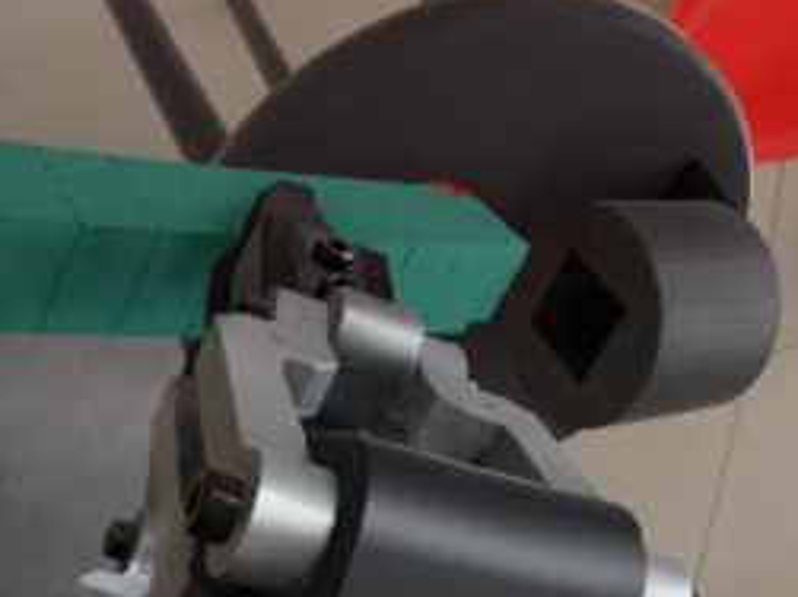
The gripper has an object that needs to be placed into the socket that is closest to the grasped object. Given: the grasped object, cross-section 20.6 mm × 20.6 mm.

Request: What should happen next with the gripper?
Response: Swing the object's back end 9.2 deg to the far side, pivoting on its leading end. Twist it 2.8 deg clockwise, as seen from its back end. Move the object 13.0 mm toward the bottom of the picture. Then guide it straight in.
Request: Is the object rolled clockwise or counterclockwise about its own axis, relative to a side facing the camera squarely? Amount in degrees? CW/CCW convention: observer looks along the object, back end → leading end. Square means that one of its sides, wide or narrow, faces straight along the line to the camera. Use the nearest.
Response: clockwise, 34.7 deg
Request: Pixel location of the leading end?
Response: [481, 258]
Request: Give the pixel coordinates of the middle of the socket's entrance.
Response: [575, 316]
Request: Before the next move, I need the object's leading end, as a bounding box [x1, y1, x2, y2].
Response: [435, 195, 531, 323]
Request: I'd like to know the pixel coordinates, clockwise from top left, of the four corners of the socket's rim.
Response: [570, 247], [626, 309], [580, 385], [529, 322]
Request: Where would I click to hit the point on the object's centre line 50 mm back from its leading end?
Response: [288, 253]
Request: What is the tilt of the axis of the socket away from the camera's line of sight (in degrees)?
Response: 46.5 deg
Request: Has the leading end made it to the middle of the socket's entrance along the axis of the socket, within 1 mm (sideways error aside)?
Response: no
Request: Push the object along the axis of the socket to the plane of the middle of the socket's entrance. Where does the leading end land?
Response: [575, 256]
